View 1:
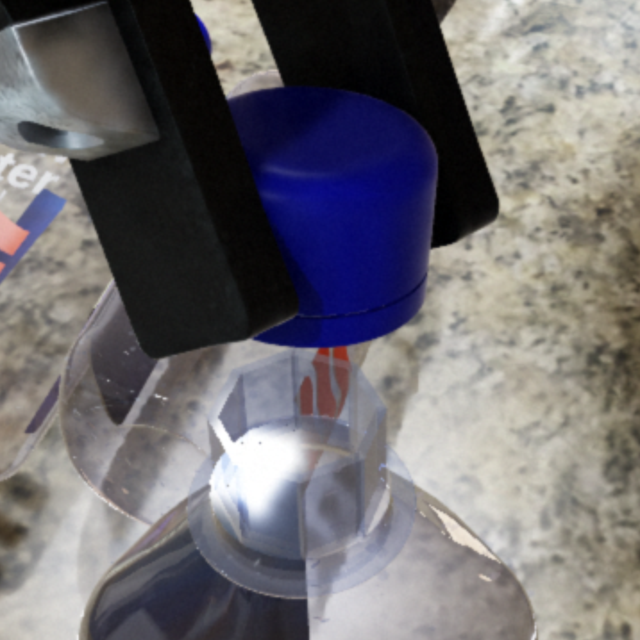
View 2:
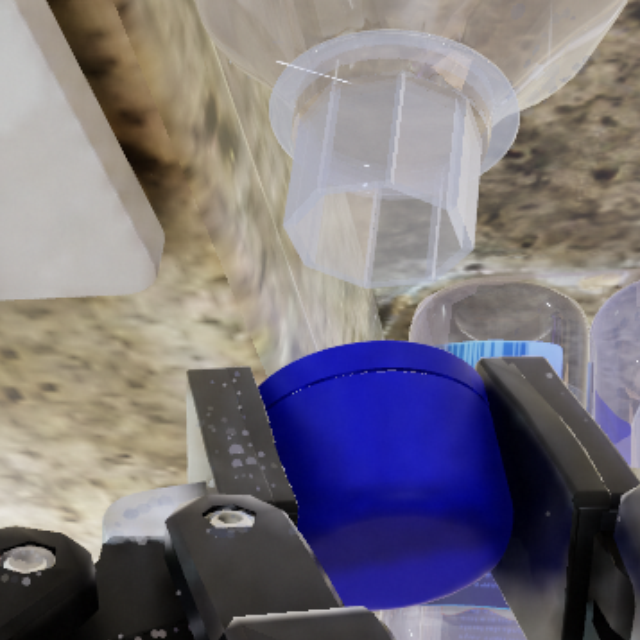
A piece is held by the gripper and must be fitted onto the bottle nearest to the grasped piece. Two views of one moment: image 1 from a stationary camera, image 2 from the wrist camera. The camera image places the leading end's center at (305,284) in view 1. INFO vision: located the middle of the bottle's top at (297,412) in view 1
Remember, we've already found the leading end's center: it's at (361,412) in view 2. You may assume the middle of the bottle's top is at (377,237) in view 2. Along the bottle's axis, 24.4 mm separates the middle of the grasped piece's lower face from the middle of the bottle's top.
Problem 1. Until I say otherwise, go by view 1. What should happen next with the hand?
Swing the piece's rear end 4° left and 14° to the near side, pivoting on its leading end. Shift the piece 1.8 mm left. Then slide it straight on.
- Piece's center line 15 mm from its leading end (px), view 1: (310,171)
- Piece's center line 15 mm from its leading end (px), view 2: (380,521)
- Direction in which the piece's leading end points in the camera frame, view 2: [-0.02, -0.81, 0.58]
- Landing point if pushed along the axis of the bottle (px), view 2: (380,246)
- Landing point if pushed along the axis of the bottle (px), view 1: (310,416)

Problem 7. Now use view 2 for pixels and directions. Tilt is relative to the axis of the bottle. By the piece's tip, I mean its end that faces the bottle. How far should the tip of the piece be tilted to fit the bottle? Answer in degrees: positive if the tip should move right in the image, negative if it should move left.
+13°
